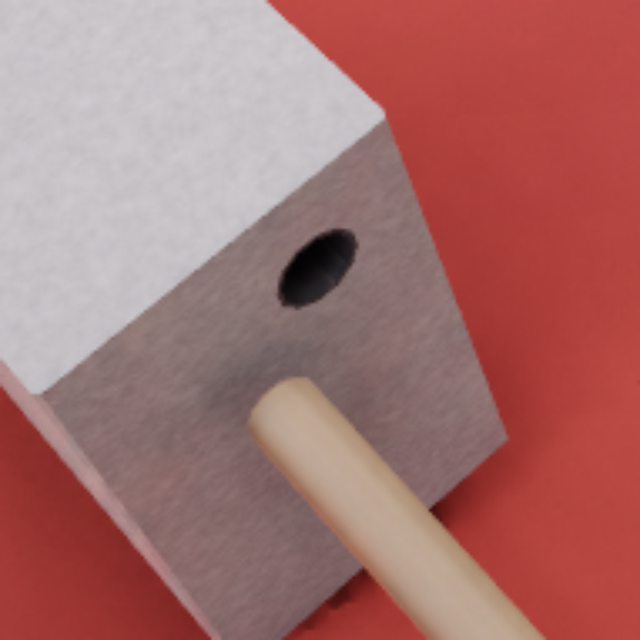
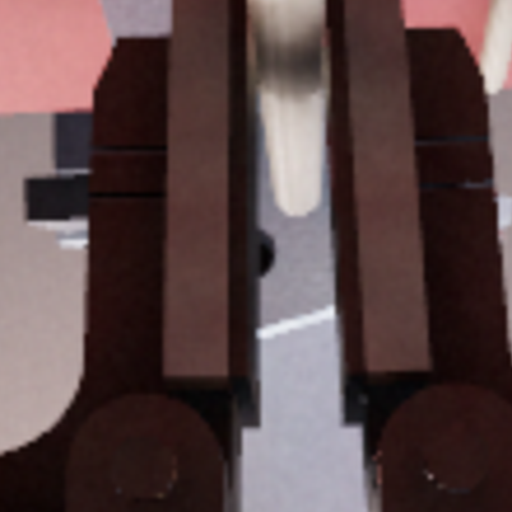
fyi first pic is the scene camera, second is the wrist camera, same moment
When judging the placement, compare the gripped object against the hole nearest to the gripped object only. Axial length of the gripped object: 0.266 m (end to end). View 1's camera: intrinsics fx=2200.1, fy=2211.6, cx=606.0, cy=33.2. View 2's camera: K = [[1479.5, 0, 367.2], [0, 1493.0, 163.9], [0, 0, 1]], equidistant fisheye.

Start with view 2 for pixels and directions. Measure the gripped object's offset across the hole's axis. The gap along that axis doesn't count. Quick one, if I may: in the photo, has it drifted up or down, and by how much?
Up, 8.4 mm
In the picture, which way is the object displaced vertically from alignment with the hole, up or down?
Up
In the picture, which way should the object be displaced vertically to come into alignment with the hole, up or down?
Down
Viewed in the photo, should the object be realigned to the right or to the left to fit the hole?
Left
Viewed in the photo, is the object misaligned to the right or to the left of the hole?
Right
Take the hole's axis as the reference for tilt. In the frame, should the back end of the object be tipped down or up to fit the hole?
down
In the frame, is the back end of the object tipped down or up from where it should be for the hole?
up
